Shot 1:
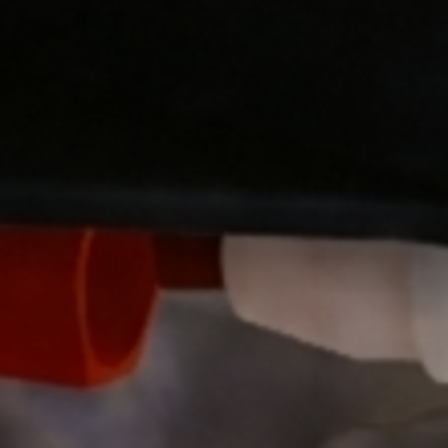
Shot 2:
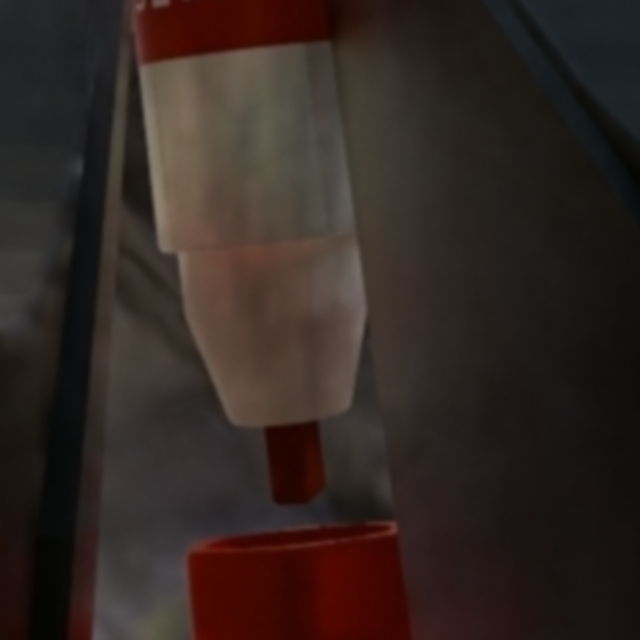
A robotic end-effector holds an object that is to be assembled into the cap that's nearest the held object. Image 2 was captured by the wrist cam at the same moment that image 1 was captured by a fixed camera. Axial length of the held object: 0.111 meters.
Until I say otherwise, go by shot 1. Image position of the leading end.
(159, 249)
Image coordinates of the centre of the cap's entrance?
(124, 260)
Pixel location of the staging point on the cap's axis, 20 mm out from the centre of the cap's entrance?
(421, 294)
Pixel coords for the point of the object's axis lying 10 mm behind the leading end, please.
(306, 247)
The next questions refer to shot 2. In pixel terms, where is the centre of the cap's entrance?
(299, 537)
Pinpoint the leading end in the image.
(300, 498)
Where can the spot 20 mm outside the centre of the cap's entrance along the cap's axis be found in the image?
(272, 263)
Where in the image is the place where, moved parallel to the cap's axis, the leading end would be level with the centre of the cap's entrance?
(304, 538)
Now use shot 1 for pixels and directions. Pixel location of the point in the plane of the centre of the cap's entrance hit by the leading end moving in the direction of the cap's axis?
(119, 245)
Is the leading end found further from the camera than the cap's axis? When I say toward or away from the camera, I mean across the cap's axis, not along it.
no
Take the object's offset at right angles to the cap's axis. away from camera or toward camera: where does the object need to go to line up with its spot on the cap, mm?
away from camera, 1.3 mm
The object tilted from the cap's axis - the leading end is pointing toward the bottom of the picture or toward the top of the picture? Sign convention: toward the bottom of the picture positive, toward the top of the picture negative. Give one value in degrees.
+6.4
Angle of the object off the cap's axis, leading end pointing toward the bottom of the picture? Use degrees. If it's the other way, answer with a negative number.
+6.4
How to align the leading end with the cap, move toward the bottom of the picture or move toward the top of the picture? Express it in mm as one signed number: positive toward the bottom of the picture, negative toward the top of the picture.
+1.0
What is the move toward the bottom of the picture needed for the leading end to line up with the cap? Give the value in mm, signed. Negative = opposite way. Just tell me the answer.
+1.0
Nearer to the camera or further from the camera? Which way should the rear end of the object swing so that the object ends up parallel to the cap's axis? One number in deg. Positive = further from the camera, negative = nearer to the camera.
+3.9
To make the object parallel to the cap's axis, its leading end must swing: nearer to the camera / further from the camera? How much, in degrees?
nearer, 3.9 degrees
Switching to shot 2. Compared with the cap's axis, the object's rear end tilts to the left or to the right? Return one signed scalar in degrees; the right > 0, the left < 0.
-1.3
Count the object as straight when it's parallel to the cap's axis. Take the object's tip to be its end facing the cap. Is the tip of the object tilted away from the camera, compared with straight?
Yes
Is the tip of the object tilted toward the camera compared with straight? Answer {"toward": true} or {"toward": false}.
{"toward": false}
